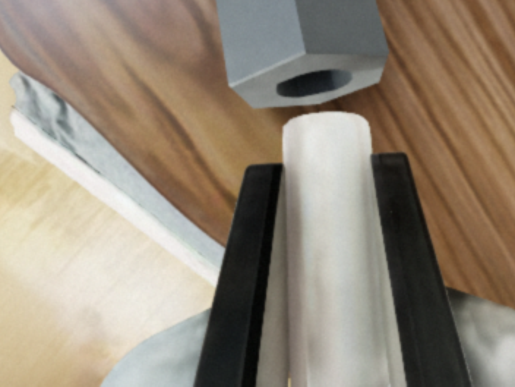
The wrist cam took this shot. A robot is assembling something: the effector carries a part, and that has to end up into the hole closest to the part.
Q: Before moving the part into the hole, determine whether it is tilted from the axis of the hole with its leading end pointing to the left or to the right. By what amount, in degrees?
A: 8 degrees right

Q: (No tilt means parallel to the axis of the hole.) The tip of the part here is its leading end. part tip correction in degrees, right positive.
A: -8

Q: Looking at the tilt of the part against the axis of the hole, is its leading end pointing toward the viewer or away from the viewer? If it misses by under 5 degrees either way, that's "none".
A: none

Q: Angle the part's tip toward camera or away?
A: toward

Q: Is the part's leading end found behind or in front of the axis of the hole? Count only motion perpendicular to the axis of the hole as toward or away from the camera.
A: in front

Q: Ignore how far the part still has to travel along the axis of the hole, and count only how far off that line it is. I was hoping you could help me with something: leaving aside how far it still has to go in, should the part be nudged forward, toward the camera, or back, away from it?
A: back

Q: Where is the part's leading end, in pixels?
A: (324, 122)

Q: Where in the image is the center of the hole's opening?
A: (313, 84)

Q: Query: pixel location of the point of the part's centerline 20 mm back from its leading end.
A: (330, 224)

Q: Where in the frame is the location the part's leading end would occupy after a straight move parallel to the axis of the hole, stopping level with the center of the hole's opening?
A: (313, 69)
